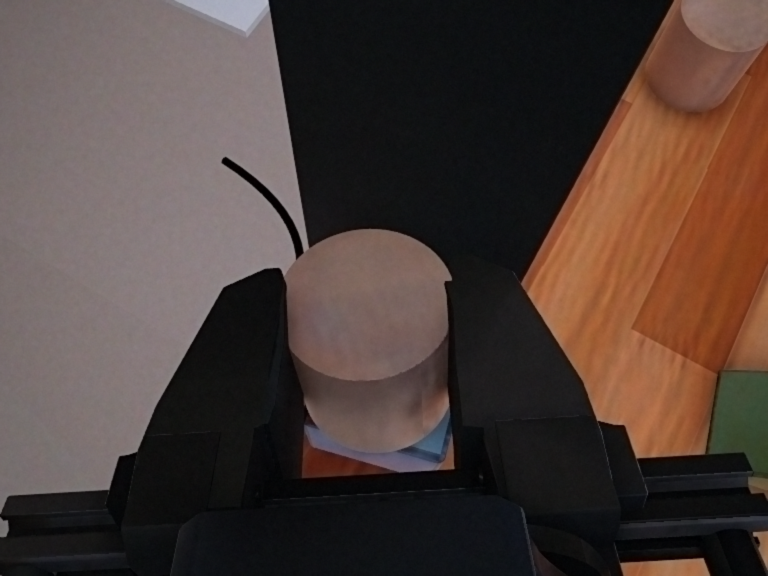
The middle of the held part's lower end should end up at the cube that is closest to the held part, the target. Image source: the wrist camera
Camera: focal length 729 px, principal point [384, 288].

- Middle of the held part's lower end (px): [378, 382]
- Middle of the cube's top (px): [391, 372]
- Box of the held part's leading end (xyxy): [304, 318, 453, 453]
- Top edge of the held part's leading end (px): [379, 318]
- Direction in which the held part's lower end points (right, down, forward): [0.06, 0.56, 0.83]
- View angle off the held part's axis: 26.9°
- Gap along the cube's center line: 6.5 mm
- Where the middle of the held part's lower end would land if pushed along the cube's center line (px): [377, 390]
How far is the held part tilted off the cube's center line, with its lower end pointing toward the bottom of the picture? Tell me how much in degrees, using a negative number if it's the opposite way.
12.0
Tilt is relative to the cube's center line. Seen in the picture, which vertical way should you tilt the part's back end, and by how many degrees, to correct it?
Down, 12.0°
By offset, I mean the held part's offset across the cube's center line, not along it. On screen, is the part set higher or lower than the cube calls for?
lower
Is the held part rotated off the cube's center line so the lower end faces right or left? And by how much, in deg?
Right, 5.1°
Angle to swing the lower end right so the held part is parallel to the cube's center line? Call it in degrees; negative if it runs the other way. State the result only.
-5.1
